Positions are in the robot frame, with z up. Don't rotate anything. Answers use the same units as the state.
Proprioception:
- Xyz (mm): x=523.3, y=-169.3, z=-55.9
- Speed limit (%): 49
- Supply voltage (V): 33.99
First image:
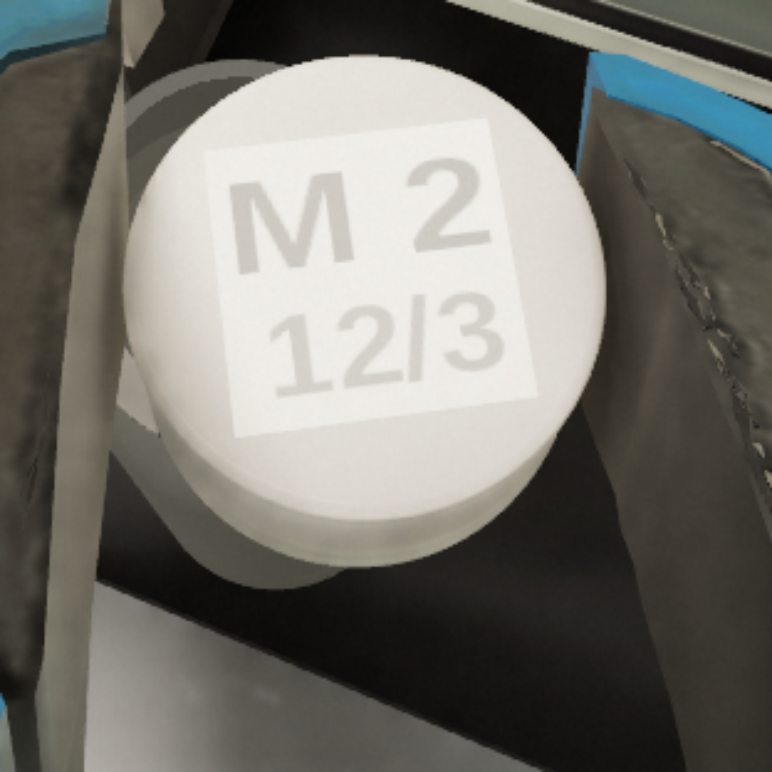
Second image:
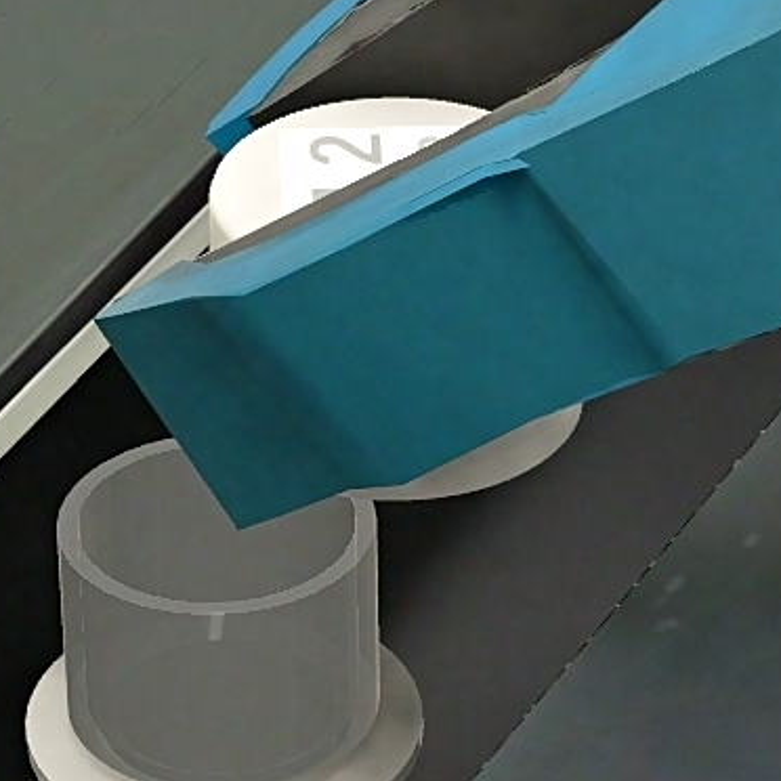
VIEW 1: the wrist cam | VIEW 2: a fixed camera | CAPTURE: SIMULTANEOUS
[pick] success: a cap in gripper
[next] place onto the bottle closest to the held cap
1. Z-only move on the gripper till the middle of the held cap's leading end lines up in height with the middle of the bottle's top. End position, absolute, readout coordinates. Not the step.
x=523.3, y=-169.3, z=-65.0
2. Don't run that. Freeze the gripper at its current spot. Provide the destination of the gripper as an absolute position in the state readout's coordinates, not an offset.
x=523.3, y=-169.3, z=-55.9
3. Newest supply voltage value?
33.99 V
